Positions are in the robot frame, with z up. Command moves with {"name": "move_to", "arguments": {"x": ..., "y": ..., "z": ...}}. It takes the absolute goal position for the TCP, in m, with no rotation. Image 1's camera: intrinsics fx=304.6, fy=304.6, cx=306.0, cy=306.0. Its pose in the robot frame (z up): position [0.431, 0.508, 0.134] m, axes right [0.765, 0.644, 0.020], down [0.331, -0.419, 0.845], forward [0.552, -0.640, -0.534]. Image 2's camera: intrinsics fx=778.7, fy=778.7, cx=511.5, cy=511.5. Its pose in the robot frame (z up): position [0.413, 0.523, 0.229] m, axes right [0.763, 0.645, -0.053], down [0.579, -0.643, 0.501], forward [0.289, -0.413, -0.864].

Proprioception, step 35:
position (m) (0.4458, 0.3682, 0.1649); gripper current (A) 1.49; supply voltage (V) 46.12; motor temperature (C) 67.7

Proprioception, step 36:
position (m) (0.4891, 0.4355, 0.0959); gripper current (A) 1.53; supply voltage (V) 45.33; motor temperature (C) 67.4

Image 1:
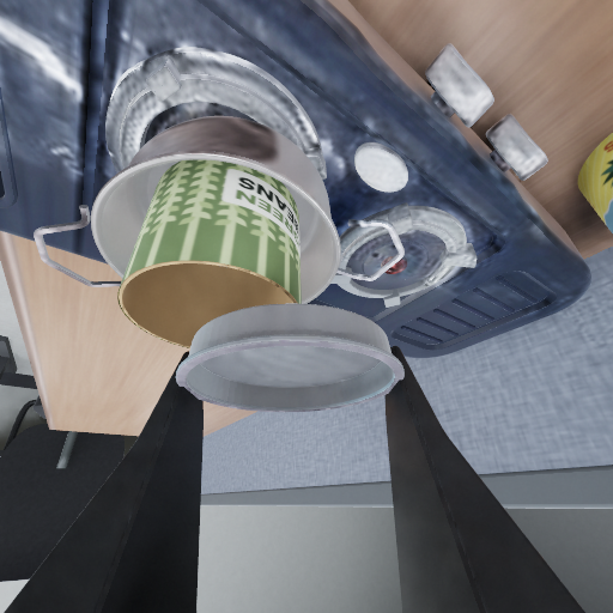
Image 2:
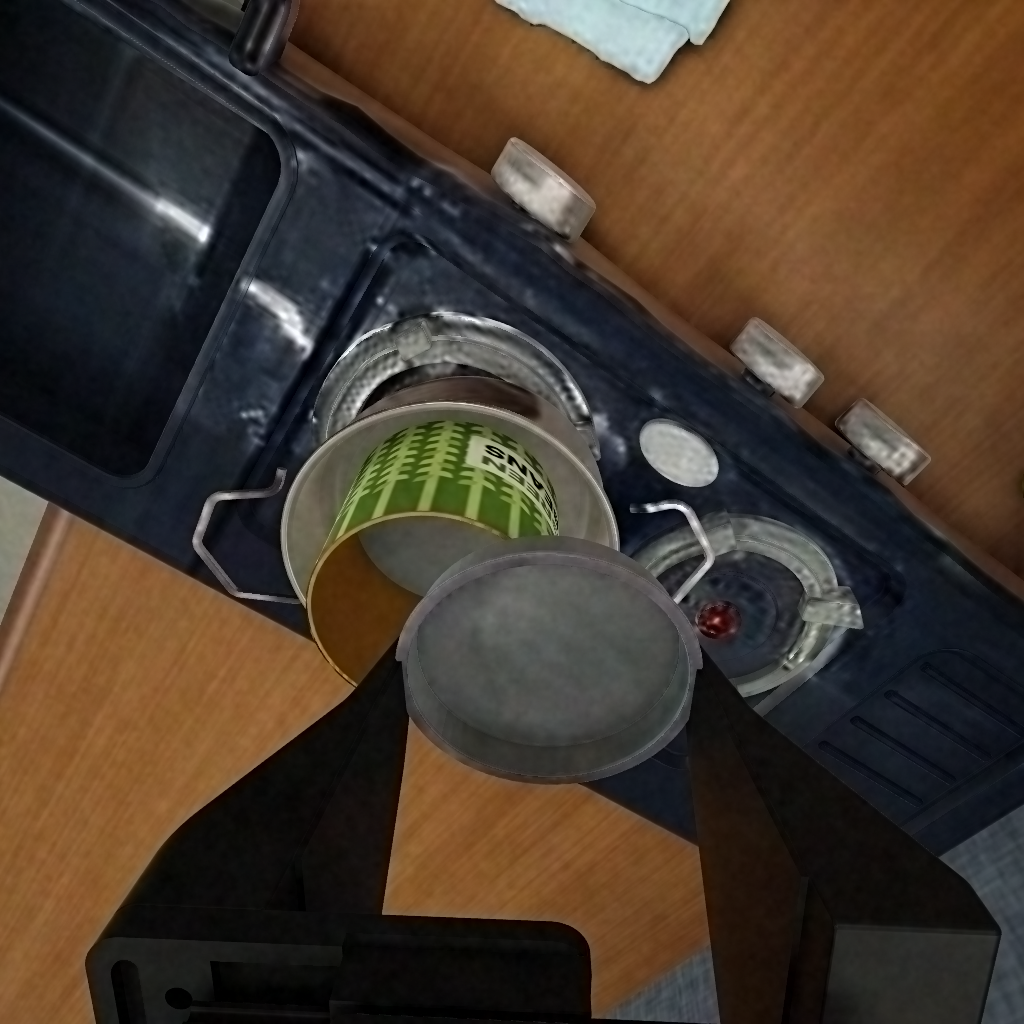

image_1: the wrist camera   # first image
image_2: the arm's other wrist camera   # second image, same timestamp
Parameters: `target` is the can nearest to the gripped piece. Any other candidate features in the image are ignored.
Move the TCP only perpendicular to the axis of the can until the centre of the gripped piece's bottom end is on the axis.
{"name": "move_to", "arguments": {"x": 0.4729, "y": 0.4109, "z": 0.0959}}
